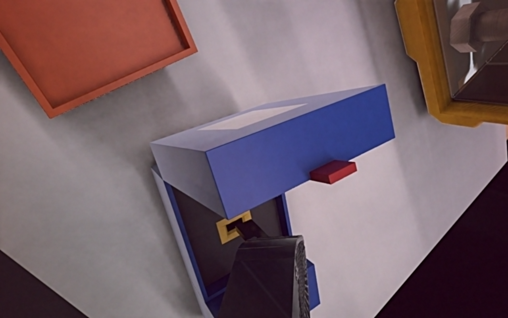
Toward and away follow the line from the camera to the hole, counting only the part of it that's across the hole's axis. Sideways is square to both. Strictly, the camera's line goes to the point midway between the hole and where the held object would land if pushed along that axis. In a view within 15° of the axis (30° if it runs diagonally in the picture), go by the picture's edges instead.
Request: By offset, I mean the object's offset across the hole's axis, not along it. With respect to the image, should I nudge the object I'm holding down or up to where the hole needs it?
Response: down

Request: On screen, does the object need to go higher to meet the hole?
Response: No

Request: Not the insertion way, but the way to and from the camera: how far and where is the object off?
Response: 9 mm too close to the camera
